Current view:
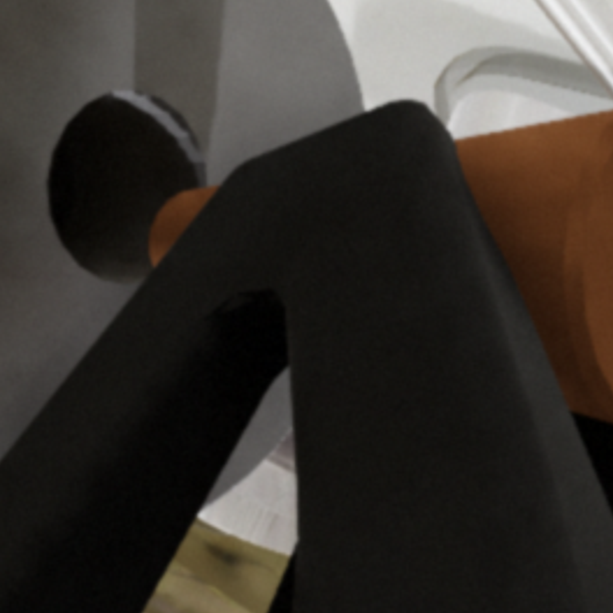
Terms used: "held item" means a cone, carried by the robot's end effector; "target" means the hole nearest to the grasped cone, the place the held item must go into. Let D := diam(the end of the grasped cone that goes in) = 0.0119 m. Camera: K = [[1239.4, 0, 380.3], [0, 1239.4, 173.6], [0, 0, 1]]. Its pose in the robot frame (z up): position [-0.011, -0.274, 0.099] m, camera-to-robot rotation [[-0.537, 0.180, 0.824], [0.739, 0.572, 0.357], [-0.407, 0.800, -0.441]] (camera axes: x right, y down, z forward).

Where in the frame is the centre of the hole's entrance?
(131, 187)

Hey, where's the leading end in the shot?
(181, 242)

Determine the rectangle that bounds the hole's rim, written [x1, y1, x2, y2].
[48, 91, 206, 283]

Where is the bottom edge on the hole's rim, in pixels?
(127, 284)

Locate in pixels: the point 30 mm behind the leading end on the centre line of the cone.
(510, 258)

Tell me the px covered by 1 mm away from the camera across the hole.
11.2

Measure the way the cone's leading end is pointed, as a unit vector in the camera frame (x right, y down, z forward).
[-0.75, 0.01, 0.67]

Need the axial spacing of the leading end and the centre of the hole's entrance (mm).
1.9 mm

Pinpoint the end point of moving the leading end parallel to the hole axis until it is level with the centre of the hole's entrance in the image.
(165, 241)

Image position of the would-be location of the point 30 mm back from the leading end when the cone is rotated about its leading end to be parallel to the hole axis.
(506, 262)

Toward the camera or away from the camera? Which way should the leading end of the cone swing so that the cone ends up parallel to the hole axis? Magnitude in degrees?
Away, 1°

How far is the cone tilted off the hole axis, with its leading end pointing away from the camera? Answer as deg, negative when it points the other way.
-1

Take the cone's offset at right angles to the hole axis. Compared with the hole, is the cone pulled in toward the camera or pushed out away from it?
Pushed out

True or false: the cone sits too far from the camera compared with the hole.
True

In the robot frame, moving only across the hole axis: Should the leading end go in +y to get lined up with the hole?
No

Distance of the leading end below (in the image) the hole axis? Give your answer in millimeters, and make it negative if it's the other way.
3.9

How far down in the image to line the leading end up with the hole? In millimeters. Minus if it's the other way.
-3.9

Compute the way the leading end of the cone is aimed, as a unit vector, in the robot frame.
[0.95, -0.31, 0.01]

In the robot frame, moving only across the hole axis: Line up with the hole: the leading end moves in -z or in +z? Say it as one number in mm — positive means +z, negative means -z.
-1.4
